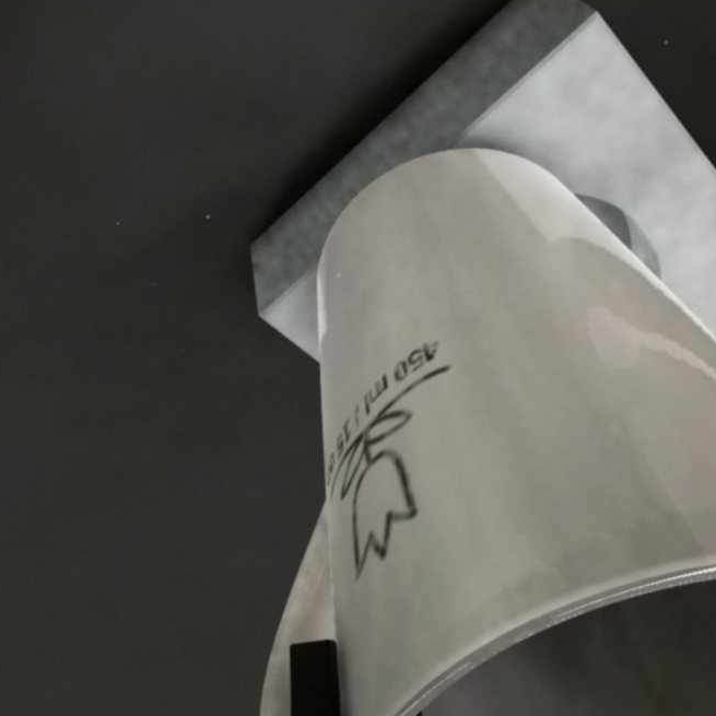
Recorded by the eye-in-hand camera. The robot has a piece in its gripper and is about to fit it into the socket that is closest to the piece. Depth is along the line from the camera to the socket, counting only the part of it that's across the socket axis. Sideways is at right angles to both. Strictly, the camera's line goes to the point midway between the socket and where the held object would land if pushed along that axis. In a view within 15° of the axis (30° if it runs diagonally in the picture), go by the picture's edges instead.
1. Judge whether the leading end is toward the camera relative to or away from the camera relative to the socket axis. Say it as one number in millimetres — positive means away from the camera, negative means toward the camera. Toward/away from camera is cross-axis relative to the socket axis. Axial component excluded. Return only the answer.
-29.4
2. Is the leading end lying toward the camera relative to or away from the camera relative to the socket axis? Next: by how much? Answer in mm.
Toward, 29.4 mm
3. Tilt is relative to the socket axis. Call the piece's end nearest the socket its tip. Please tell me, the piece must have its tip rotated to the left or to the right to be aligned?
To the left.
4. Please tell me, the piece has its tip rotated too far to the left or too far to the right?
Too far to the right.
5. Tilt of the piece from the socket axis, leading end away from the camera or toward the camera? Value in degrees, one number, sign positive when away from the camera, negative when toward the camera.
0
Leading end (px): (451, 271)
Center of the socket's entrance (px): (531, 314)
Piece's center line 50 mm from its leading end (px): (506, 398)
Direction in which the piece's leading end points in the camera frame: [-0.11, -0.55, 0.83]
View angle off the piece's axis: 35°
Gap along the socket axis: 6.3 mm
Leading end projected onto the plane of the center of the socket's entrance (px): (445, 259)
